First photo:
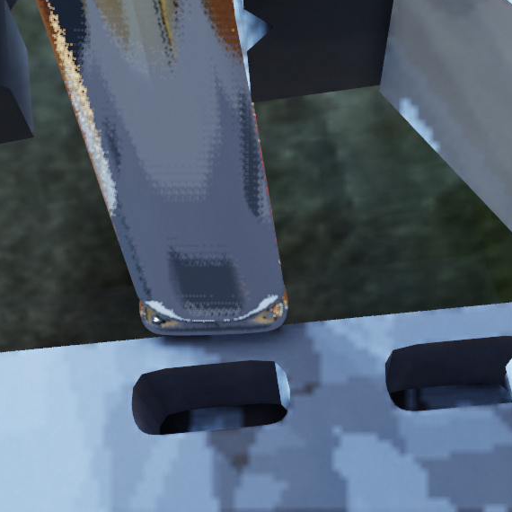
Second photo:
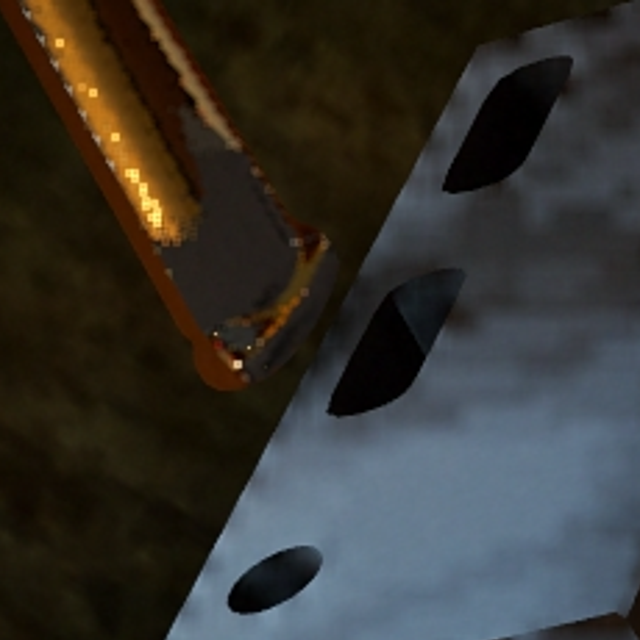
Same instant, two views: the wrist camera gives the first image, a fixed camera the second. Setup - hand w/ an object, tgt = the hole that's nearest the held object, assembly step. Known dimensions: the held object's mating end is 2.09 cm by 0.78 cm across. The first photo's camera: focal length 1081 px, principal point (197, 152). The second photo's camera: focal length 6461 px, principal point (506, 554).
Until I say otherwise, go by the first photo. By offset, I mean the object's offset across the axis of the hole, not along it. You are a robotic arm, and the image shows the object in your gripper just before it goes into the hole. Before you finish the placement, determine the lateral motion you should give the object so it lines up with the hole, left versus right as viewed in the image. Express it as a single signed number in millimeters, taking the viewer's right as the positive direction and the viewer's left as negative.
-4.8 mm

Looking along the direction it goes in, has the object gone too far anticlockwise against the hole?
No

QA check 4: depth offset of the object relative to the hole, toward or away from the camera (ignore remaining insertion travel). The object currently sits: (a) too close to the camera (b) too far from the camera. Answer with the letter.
b

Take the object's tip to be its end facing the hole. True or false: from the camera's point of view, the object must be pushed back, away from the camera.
False
